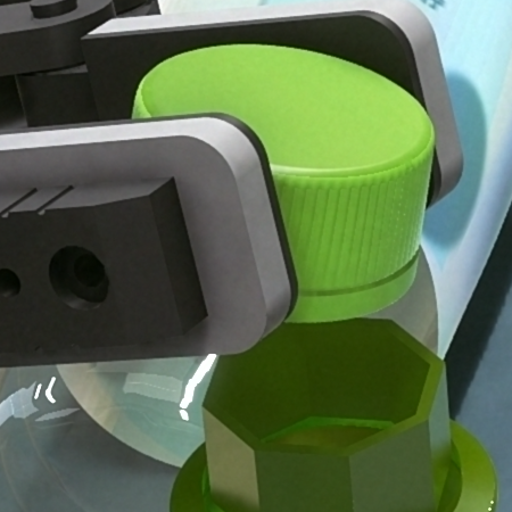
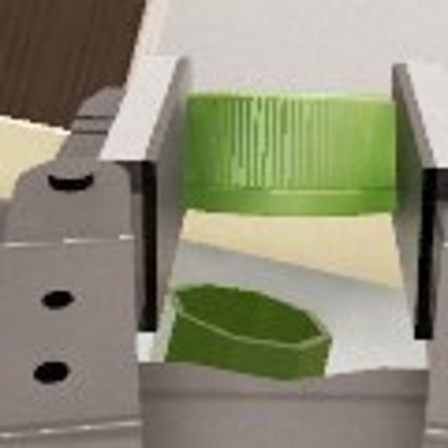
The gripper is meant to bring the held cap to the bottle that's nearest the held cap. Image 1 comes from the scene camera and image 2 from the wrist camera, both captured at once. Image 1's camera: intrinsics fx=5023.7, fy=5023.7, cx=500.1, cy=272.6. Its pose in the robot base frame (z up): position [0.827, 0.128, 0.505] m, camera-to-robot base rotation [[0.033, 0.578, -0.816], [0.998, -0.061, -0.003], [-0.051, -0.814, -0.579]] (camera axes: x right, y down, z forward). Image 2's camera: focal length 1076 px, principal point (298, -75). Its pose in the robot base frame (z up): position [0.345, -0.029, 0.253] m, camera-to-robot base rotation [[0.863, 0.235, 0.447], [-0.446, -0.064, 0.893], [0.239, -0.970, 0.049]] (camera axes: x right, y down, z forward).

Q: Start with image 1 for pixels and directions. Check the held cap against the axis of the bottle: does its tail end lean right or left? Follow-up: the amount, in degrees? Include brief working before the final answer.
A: Bottom at (264, 249)
10 mm back along its center line: (279, 159)
If it were straight, that would be at (256, 165)
The difference has a component of 23.0 px right
At about 10.25 px/mm, that's 23.0 / 10.25 = 2.2 mm
Its tail end leans asin(2.2 / 10) = 13° that way, so its bottom points left
Final answer: 13° right
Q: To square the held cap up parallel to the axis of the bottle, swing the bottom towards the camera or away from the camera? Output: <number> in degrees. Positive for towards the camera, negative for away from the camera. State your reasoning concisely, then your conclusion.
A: If it were straight, the held cap would be seen about 55° from end-on
It's seen about 63° from end-on
Its tail end leans 63 - 55 = 8° away from the camera, so its bottom points towards the camera
Final answer: -8
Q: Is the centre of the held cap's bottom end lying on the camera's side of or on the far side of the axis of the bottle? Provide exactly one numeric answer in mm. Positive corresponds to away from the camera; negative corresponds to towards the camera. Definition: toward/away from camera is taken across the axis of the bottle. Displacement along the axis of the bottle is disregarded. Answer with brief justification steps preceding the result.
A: Image 1: bottom at (264, 249), bottle at (323, 383)
Image 2: bottom at (288, 207), bottle at (248, 312)
Let g be the gap along the axis, d the offset away from image 1's camera, and s the offset to the right in image 1
s ≈ -4.6 mm
In image 1 it looks 13.7 mm out along the axis: 0.8 g + 0.59 d = 13.7
In image 2 it looks 14.7 mm out along the axis: 0.96 g - 0.16 d + 0.25 s = 14.7
Solving: g = 16.6 mm, d = 0.7 mm
Final answer: 0.7
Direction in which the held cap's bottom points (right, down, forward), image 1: [-0.16, 0.88, 0.45]
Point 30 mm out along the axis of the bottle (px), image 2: (298, 107)
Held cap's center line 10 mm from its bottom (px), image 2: (290, 134)
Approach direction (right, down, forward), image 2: [-0.24, 0.97, -0.05]
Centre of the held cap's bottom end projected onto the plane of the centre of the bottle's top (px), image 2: (260, 325)
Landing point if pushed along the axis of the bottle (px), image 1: (277, 384)
